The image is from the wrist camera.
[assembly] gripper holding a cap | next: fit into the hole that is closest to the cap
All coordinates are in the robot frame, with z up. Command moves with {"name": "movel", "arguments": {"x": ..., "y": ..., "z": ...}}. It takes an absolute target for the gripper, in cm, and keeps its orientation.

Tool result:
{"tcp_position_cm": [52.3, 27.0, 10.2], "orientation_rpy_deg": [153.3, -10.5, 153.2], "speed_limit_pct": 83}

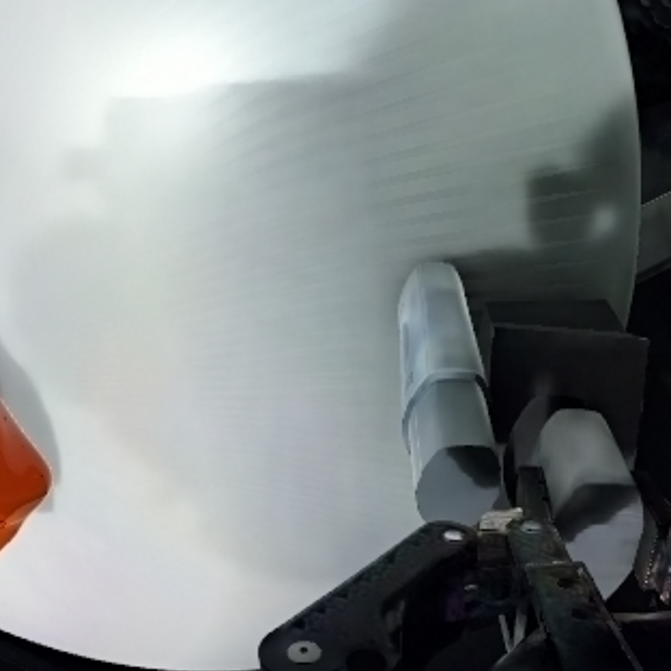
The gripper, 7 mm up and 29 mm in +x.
{"name": "movel", "arguments": {"x": 55.2, "y": 27.0, "z": 10.9}}
